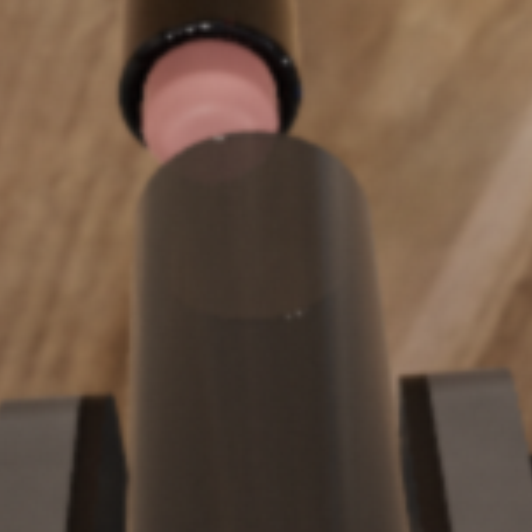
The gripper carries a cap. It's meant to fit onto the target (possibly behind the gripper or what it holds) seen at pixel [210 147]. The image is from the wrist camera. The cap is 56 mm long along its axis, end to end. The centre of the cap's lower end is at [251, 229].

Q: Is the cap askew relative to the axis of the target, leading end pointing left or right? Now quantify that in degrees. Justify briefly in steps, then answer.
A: Leading end at [251, 229]
30 mm back along its center line: [265, 503]
If it were straight, that would be at [263, 522]
The difference has a component of 2.2 px right
At about 15.27 px/mm, that's 2.2 / 15.27 = 0.1 mm
Its back end leans asin(0.1 / 30) = 0° that way
So: 0 deg

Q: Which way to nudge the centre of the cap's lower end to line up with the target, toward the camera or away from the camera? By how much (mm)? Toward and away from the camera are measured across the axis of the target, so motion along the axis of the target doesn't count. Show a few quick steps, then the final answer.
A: Leading end at [251, 229], target at [210, 147]
Gap along the axis ≈ 13.5 mm
Pushed straight on, it lands at [247, 125]
Its miss has a component of 21.4 px toward the camera
Scale that way ≈ 9.54 px/mm
Offset = 21.4 / 9.54 = 2.2 mm
So: 2.2 mm away

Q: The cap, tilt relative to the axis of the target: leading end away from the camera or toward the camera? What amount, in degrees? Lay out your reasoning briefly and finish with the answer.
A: If it were straight, the cap would be seen about 40° from end-on
It's seen about 37° from end-on
Its back end leans 40 - 37 = 3° toward the camera, so its leading end points away from the camera
So: 3 deg away
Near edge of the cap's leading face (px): [249, 130]
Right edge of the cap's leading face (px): [371, 226]
